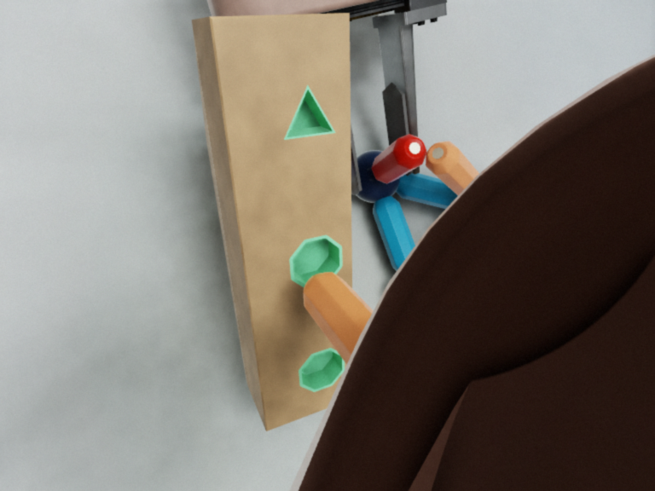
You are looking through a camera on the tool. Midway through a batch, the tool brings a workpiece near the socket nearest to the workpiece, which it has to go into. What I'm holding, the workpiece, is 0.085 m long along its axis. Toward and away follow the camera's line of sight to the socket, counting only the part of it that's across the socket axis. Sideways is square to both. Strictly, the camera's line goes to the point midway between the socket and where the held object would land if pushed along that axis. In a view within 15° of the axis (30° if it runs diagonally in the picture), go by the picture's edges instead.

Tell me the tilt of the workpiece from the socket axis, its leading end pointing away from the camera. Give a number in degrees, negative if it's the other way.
0
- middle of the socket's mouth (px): x=316, y=262
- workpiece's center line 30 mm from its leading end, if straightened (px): x=352, y=326
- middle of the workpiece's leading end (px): x=317, y=285
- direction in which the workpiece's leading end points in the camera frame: [-0.42, -0.40, 0.82]
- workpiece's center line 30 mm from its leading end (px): x=352, y=326
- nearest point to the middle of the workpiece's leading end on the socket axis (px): x=331, y=278
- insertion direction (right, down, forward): [-0.41, -0.39, 0.82]
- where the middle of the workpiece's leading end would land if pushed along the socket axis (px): x=303, y=268
